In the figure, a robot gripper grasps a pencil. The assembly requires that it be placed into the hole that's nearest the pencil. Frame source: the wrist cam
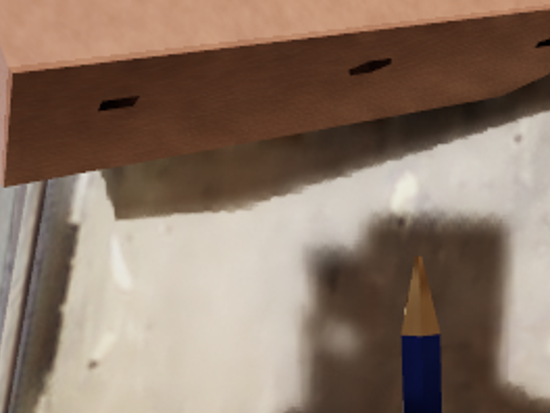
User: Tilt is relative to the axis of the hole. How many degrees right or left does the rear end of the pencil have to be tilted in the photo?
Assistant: 13° right.
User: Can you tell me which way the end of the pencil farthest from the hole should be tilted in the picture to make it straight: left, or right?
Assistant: Right
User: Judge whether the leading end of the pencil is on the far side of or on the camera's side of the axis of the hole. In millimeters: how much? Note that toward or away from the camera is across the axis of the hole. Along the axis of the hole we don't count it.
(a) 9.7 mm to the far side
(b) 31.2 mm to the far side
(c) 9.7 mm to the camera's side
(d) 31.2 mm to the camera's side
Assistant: c
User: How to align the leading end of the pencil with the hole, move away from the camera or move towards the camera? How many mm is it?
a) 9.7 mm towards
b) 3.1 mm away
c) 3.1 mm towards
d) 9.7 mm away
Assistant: d
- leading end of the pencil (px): (418, 256)
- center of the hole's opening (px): (370, 67)
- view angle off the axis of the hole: 78°
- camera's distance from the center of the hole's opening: 14.1 cm
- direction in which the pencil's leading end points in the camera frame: [-0.03, -0.98, -0.21]
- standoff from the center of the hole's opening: 34.5 mm
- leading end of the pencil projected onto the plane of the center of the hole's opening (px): (368, 54)
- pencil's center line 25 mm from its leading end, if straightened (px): (452, 391)
